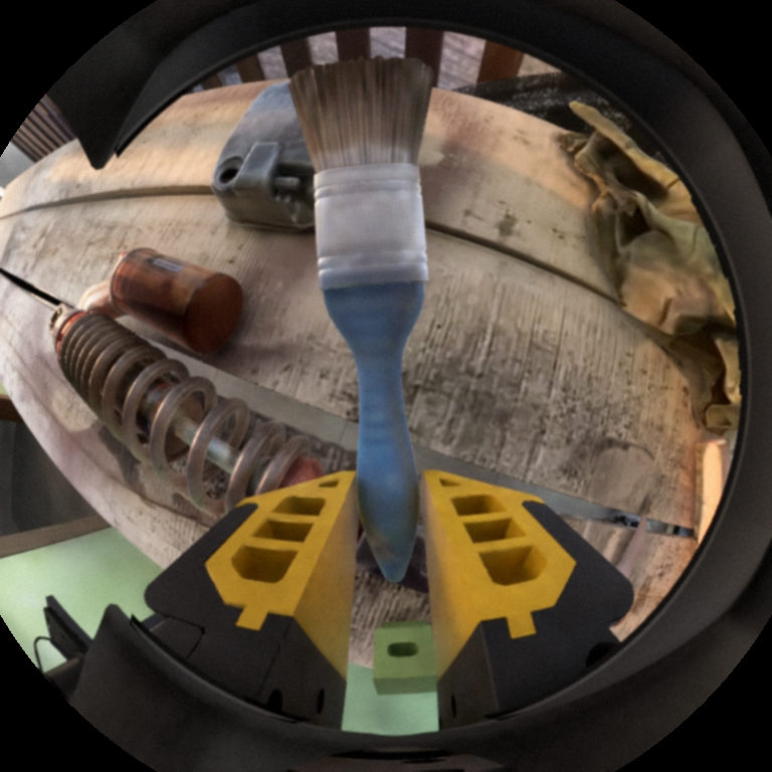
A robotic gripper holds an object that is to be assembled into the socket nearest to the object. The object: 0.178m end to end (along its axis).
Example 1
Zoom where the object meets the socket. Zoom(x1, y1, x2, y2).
zoom(260, 420, 500, 660)
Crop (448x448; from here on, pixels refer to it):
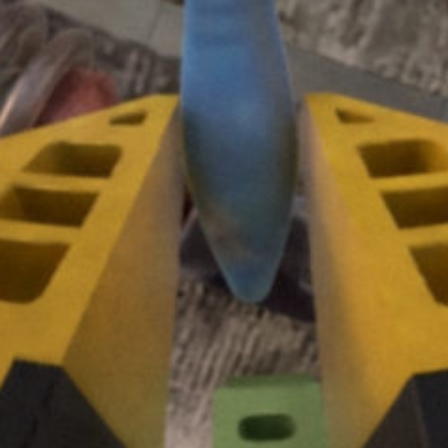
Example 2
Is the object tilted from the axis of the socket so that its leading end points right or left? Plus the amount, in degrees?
Left, 1.0°
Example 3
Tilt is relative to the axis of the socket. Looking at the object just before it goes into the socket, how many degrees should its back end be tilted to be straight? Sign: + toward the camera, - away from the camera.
-3.4°
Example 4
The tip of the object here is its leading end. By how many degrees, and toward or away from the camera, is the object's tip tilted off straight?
3.4 degrees, away from the camera.
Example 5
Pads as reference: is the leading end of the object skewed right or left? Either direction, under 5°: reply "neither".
neither
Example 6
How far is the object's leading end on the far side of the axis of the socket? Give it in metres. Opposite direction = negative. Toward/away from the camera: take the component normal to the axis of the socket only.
0.008
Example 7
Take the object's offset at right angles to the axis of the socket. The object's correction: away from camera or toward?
Toward the camera.
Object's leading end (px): (252, 298)
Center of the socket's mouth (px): (267, 427)
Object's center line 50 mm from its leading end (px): (236, 96)
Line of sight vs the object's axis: 40.1°
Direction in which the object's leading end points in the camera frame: [0.06, 0.97, 0.24]
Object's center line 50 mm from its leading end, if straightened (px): (230, 88)
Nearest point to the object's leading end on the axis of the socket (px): (256, 326)
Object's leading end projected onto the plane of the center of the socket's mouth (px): (263, 402)
